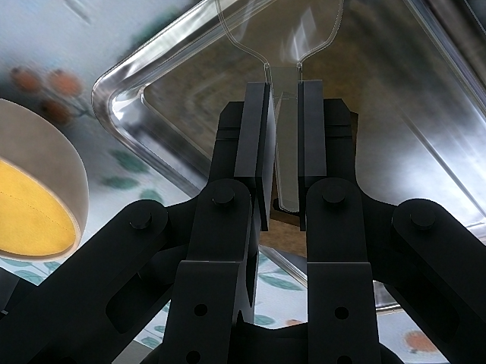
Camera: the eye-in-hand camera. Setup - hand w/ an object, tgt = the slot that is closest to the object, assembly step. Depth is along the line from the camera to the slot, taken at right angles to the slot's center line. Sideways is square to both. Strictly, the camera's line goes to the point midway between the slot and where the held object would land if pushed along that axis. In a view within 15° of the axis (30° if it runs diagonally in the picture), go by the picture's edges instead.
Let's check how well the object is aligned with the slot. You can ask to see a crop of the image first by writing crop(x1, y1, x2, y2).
crop(260, 150, 360, 250)
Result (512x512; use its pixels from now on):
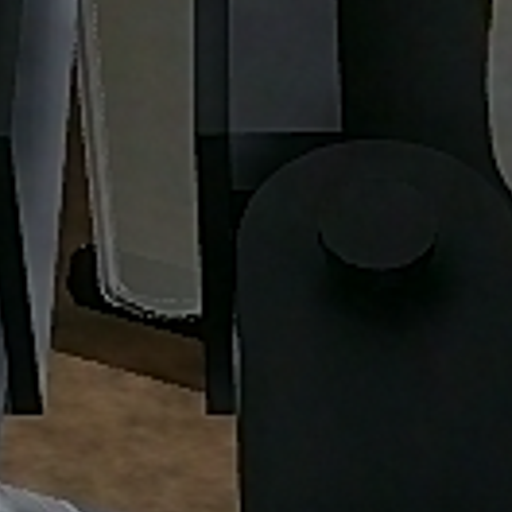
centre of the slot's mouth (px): (161, 294)
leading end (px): (173, 314)
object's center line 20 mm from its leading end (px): (165, 187)
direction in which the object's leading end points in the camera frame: [0.11, 0.50, 0.86]
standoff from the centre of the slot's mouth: 0.003 m
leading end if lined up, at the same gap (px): (171, 276)
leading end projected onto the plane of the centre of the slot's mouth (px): (163, 332)
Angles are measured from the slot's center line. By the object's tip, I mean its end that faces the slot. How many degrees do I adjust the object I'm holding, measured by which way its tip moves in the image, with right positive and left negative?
-15°
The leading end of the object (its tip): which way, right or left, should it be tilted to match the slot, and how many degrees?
Left, 15°
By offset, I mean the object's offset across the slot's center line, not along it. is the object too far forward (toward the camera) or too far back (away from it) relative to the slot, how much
too far forward, 3 mm
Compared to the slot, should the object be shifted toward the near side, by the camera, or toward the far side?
Toward the far side, 3 mm.
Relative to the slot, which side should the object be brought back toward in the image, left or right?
Left
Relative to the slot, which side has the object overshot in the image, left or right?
Right
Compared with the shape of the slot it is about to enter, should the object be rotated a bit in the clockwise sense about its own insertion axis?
Yes
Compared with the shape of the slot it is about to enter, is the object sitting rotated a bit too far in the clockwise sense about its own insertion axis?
No
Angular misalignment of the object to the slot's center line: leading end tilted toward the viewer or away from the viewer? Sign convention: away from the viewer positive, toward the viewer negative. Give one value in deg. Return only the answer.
+14
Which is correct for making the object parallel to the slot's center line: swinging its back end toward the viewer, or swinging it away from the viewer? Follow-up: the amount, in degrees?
away, 14°
